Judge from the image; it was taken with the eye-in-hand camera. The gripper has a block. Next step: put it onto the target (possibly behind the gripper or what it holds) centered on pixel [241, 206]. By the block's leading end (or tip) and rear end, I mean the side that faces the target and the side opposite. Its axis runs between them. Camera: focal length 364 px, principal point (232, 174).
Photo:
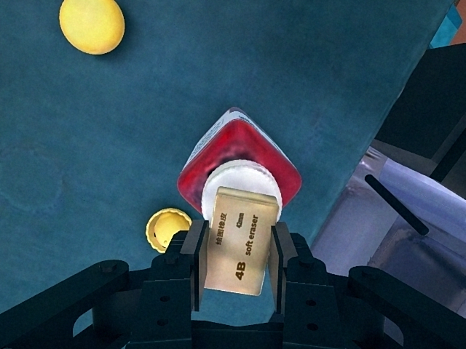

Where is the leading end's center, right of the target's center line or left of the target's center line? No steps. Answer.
left

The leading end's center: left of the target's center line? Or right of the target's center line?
left

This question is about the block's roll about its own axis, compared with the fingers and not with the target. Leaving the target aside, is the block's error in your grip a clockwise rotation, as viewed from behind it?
Yes

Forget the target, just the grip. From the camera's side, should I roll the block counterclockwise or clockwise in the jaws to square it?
counterclockwise

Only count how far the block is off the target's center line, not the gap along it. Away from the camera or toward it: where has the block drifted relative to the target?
Away from it

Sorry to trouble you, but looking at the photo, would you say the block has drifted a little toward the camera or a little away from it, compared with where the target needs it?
away
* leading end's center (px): (238, 235)
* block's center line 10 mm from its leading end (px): (238, 245)
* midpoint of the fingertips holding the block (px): (238, 247)
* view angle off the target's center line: 19°
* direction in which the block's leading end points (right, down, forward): [0.02, -0.24, 0.97]
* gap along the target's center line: 12.8 mm
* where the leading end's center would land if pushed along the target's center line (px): (238, 225)
